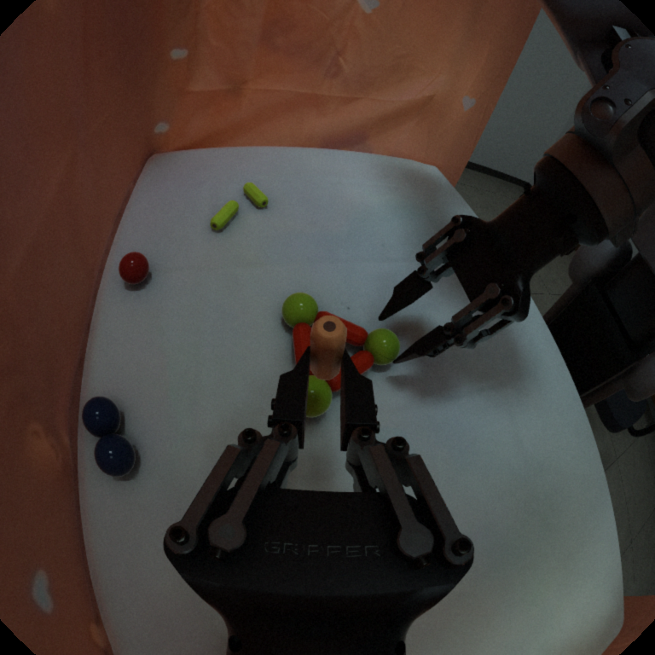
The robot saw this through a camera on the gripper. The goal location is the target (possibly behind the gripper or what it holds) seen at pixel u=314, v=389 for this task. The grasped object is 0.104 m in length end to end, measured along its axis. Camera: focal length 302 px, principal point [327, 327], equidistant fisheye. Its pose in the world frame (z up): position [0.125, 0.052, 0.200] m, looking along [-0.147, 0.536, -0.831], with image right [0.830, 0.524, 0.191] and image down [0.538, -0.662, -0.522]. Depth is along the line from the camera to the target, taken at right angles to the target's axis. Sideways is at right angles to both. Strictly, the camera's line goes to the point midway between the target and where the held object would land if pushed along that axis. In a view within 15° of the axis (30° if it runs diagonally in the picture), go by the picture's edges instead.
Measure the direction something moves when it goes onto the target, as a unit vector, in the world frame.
[0.00, 0.00, -1.00]
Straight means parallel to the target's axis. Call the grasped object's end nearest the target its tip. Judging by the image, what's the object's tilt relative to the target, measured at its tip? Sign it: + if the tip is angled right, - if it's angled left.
8°
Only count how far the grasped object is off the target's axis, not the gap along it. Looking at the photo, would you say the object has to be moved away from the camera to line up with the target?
Yes
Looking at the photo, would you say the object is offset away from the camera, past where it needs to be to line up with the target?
No
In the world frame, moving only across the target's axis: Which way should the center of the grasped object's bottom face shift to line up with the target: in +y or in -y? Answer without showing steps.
+y
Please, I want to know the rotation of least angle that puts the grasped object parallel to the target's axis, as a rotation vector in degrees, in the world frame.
[-4, 7, 0]
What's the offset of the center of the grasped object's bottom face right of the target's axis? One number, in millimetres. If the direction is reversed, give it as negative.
5.1
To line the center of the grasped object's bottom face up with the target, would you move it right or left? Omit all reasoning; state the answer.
left
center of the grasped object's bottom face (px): [323, 385]
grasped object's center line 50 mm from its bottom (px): [326, 352]
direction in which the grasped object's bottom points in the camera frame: [-0.05, 0.53, 0.84]
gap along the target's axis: 20.2 mm
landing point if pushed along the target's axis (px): [318, 395]
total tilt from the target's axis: 8°
